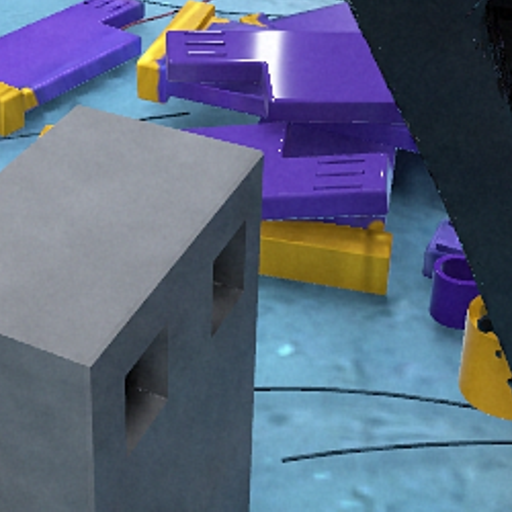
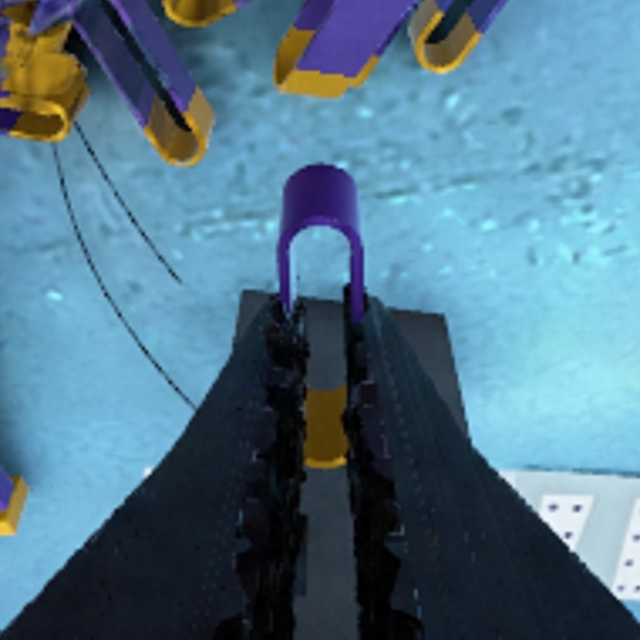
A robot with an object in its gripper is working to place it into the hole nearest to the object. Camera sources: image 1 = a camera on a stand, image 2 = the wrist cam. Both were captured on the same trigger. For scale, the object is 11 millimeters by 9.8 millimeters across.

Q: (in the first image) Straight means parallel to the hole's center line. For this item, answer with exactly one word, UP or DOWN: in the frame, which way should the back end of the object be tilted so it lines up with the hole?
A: DOWN

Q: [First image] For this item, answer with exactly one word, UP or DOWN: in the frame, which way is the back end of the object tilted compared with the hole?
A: UP

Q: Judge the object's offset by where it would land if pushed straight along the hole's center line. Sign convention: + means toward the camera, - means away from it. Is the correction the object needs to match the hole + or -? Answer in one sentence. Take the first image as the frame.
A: The correction is -.

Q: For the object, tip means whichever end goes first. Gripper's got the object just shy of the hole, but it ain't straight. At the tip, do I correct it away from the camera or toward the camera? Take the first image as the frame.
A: Away
